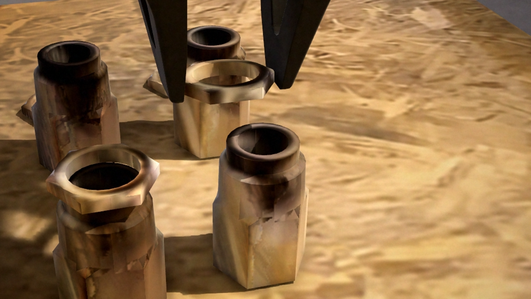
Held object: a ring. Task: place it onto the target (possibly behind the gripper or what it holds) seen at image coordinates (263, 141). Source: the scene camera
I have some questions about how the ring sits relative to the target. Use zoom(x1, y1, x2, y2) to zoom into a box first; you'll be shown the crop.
zoom(80, 0, 330, 250)
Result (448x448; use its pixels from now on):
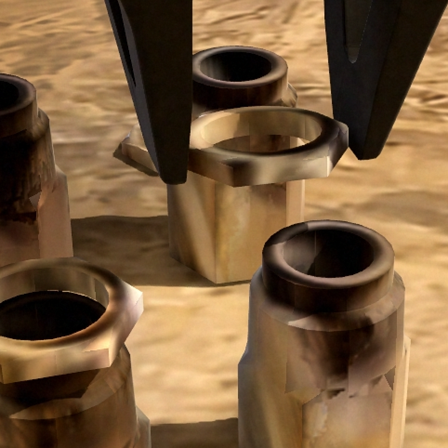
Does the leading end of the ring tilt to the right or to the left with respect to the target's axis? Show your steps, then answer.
Leading end at [262, 154]
10 mm back along its center line: [260, 94]
If it were straight, that would be at [262, 97]
The difference has a component of 2.4 px to the left
At about 6.4 px/mm, that's 2.4 / 6.4 = 0.4 mm
Its rear end leans asin(0.4 / 10) = 2° that way, so its leading end points to the right
So: Right
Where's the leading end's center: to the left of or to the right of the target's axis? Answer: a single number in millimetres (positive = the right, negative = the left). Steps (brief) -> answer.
Leading end at [262, 154], target at [328, 253]
Gap along the axis ≈ 12.9 mm
Pushed straight on, it lands at [262, 223]
Its miss has a component of 66.8 px to the left
Scale that way ≈ 6.18 px/mm
Offset = 66.8 / 6.18 = 10.8 mm
So: -10.8
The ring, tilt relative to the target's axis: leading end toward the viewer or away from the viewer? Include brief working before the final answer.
If it were straight, the ring would be seen about 62° from end-on
It's seen about 70° from end-on
Its rear end leans 70 - 62 = 8° away from the viewer, so its leading end points toward the viewer
So: Toward
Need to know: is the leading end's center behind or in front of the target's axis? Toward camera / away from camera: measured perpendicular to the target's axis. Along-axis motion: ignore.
Behind
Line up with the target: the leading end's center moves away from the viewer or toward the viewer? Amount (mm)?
Toward, 8.9 mm
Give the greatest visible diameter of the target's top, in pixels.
133 px
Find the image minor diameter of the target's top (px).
70 px
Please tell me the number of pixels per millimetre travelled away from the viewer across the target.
3.3
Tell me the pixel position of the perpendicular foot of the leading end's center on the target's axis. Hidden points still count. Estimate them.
[330, 182]
